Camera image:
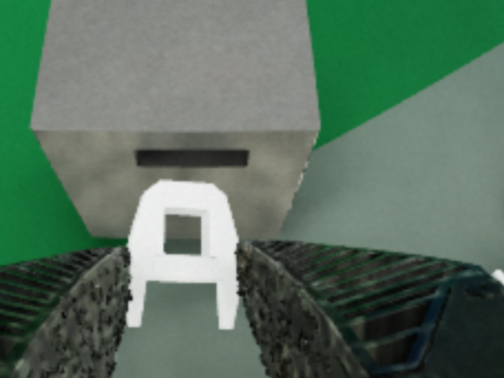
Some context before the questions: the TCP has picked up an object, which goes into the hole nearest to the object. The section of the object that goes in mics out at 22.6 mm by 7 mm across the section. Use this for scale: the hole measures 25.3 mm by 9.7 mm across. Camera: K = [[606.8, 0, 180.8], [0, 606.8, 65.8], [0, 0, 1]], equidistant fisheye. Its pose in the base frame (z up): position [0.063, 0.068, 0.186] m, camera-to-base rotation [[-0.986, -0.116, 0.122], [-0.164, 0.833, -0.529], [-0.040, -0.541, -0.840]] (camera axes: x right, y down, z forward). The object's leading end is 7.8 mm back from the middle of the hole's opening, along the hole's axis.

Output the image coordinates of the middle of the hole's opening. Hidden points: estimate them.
[191, 158]
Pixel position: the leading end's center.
[183, 185]
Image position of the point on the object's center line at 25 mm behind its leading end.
[182, 304]
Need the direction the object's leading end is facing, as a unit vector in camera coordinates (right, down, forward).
[0.01, -0.90, 0.43]
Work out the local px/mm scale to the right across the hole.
4.5
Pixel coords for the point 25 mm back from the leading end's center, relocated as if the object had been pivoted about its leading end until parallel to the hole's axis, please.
[181, 302]
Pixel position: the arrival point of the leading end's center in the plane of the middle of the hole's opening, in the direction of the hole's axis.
[184, 151]
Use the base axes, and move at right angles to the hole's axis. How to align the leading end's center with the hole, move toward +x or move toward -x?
-x
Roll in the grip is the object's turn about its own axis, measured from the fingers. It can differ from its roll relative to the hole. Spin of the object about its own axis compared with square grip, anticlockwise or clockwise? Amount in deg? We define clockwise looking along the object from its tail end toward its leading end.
clockwise, 14°
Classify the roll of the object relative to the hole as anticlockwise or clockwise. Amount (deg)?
clockwise, 15°
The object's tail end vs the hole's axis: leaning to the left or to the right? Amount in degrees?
0°
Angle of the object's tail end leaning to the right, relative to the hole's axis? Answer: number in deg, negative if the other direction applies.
0
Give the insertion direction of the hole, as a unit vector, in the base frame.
[0.15, -0.99, 0.00]
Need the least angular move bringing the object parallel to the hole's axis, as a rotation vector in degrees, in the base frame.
[7, 1, 0]
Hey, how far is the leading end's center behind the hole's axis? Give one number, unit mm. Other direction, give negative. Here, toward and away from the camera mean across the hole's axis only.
-4
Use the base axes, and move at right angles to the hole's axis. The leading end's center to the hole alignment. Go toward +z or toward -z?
-z
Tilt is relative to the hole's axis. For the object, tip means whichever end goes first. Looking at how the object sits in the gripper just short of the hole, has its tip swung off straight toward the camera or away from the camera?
Its tip has swung 7° toward the camera.
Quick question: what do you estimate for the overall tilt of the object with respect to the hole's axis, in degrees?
7°
